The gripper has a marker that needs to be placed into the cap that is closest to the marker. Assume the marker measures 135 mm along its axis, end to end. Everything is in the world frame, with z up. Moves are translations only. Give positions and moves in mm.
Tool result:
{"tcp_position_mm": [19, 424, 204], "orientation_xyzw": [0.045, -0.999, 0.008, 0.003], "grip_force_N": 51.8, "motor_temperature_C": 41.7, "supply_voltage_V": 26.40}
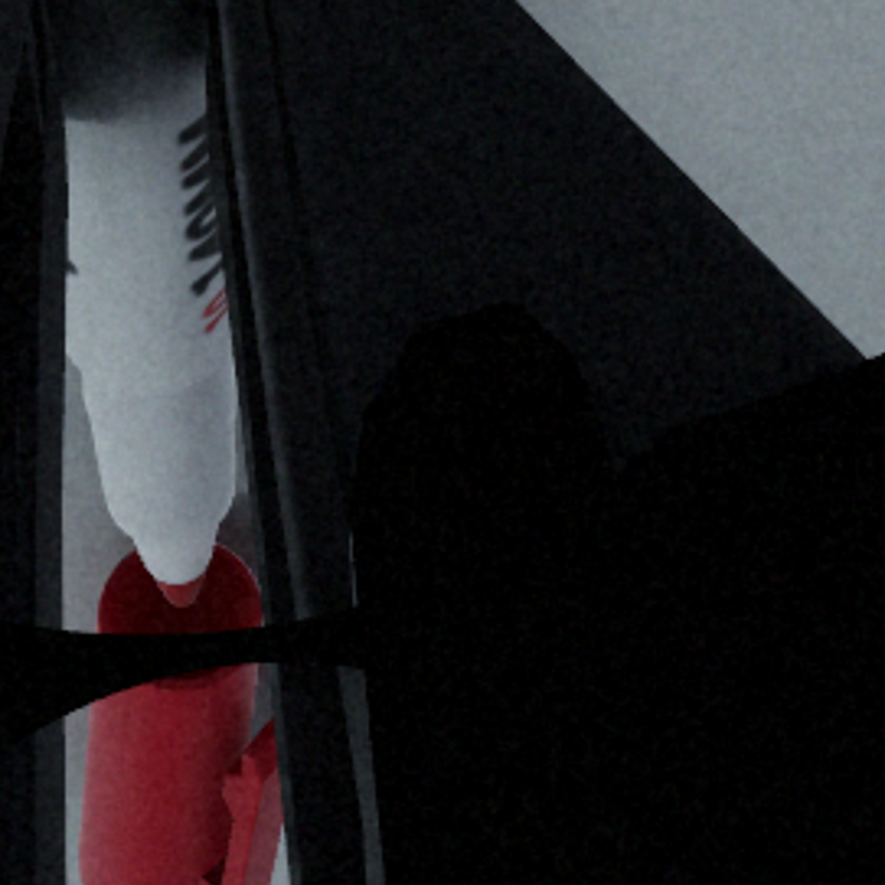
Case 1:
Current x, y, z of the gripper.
[19, 424, 204]
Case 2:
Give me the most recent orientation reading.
[0.045, -0.999, 0.008, 0.003]
